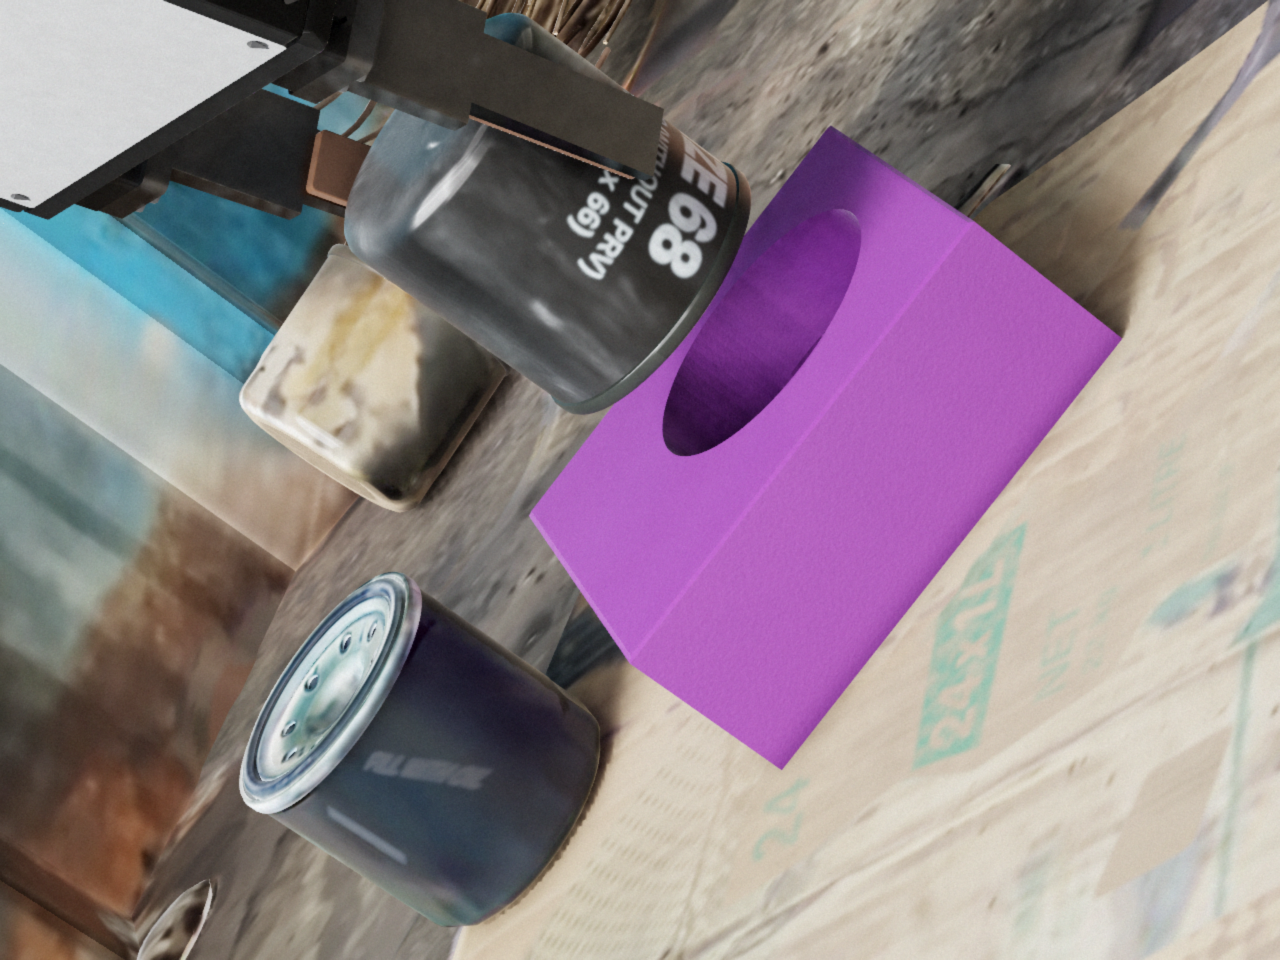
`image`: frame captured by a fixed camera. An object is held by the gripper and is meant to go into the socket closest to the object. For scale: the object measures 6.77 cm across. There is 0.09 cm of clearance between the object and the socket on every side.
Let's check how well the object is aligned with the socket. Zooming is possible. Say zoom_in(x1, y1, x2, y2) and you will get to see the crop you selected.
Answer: zoom_in(390, 50, 1010, 670)
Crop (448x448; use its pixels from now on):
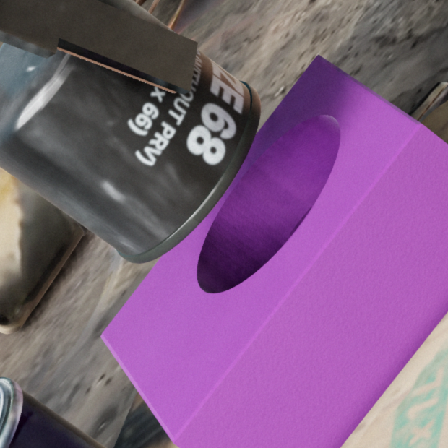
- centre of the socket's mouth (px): (267, 203)
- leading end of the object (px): (194, 177)
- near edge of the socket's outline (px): (298, 226)
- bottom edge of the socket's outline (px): (202, 289)
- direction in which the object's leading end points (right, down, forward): [0.76, 0.54, 0.37]
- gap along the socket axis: 26.2 mm
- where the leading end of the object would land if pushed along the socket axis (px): (256, 223)
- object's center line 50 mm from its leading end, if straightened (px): (72, 85)

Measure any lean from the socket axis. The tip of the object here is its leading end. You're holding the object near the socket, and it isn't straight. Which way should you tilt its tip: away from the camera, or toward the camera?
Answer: toward

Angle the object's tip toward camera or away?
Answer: toward

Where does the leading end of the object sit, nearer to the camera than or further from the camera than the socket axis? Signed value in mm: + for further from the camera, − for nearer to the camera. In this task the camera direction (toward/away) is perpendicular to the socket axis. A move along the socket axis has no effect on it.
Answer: -3.0
